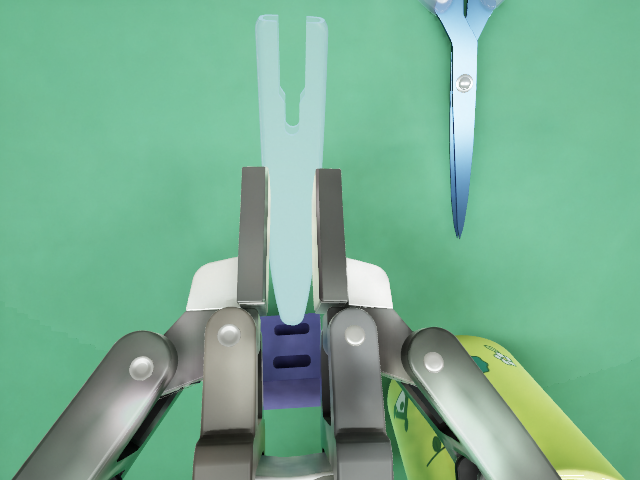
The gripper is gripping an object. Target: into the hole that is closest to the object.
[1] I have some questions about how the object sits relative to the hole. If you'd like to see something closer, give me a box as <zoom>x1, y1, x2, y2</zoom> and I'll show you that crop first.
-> <zoom>230, 230, 340, 340</zoom>
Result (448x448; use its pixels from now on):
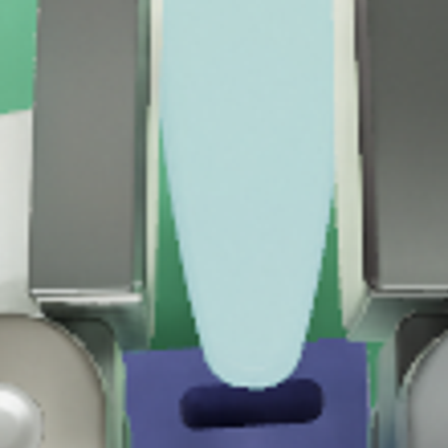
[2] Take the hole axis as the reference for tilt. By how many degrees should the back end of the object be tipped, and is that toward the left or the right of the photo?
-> 6°, toward the left.
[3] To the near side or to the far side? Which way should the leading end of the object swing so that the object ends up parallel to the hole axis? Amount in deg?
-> 4° to the far side
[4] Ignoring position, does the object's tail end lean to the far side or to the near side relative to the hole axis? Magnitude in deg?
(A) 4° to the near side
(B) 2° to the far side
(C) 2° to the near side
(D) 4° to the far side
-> D
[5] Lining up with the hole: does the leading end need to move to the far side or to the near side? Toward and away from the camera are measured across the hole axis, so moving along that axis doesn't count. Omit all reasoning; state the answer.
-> Near side
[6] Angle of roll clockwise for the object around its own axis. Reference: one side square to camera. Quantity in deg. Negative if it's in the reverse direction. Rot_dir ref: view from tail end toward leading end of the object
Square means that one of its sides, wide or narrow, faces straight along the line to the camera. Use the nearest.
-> +2
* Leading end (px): (252, 380)
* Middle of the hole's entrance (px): (252, 404)
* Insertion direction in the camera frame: [0.04, 0.68, 0.74]
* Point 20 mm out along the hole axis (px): (232, 294)
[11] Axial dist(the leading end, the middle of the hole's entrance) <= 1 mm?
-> Yes
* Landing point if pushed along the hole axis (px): (253, 383)
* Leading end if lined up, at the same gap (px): (251, 401)
